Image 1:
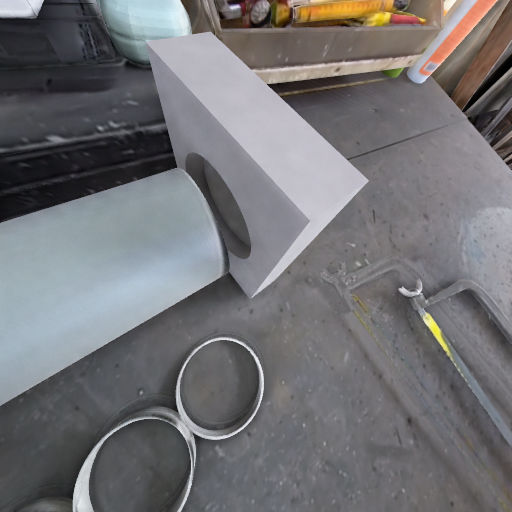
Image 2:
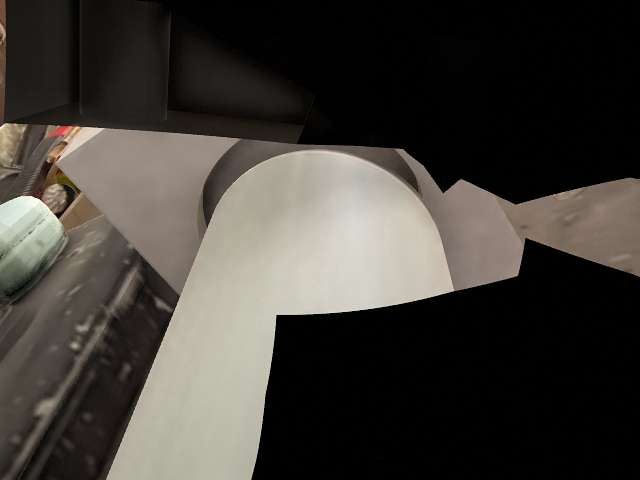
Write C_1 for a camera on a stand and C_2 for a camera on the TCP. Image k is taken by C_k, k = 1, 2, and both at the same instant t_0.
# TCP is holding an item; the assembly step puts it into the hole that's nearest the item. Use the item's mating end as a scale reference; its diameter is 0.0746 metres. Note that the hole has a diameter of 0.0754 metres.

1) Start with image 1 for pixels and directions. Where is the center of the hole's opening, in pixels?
(216, 212)

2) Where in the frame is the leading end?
(201, 225)

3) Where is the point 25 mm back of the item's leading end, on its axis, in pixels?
(165, 241)

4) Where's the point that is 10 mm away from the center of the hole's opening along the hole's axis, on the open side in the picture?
(203, 219)

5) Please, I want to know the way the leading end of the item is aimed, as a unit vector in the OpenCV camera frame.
[0.80, -0.46, 0.38]

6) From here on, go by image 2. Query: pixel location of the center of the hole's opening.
(312, 228)

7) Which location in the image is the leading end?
(323, 259)

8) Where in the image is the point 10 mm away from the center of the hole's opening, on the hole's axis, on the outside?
(313, 243)

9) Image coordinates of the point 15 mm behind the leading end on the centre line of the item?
(321, 284)

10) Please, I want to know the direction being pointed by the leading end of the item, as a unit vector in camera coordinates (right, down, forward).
[0.04, -0.48, 0.87]

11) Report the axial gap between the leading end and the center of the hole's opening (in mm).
12.1

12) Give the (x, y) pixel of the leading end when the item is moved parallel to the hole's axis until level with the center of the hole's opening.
(322, 240)

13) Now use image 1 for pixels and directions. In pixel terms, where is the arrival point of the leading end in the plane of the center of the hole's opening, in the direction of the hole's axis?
(216, 216)

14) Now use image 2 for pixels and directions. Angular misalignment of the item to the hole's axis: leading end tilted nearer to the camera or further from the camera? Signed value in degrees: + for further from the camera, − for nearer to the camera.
1

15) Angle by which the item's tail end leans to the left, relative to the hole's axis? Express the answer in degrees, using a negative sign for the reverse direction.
4

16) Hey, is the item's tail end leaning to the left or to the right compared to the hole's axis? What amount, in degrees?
4° left

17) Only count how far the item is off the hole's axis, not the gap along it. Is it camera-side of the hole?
No.

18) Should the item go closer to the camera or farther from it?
Closer

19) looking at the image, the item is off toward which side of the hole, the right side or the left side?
the right side

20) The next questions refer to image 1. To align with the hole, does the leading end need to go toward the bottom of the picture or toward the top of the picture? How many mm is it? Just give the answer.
2.8 mm up

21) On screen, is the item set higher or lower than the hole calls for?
lower
